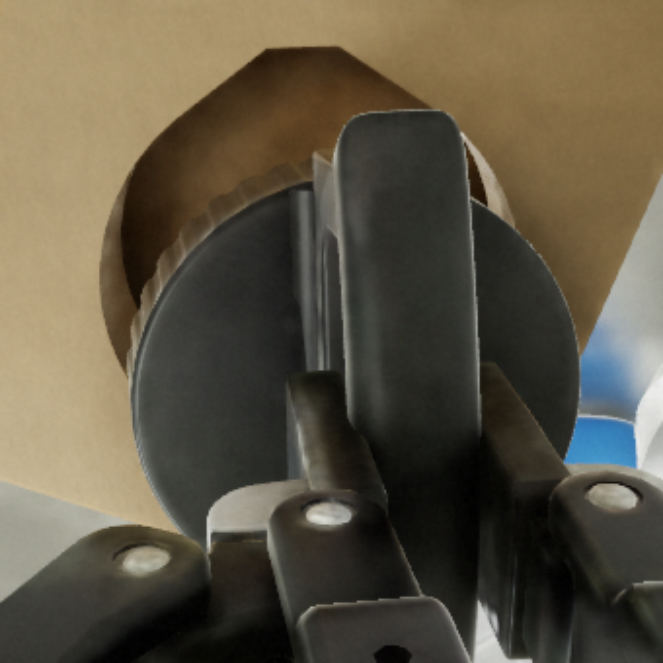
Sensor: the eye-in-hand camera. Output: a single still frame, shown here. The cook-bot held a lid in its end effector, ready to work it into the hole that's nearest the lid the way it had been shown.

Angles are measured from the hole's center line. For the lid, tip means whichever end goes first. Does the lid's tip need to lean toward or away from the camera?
It needs to lean toward the camera.

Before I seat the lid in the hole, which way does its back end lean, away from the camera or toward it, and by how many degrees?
Toward the camera, by 2 degrees.

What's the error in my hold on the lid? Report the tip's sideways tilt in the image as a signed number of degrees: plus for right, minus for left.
-7°

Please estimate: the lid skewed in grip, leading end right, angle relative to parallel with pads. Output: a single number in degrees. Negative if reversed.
-1

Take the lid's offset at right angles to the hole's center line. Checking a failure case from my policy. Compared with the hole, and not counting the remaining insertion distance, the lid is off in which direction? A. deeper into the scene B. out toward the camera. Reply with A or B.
A
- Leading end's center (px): (337, 364)
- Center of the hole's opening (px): (308, 284)
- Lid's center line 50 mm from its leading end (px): (399, 471)

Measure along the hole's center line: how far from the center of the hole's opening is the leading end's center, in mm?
Can't tell exactly from nearly end-on: roughly 0 to 21 mm. A side view would help.
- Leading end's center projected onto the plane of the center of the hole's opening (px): (334, 342)
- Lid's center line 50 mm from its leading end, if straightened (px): (355, 487)
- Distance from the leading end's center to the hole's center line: 11.5 mm
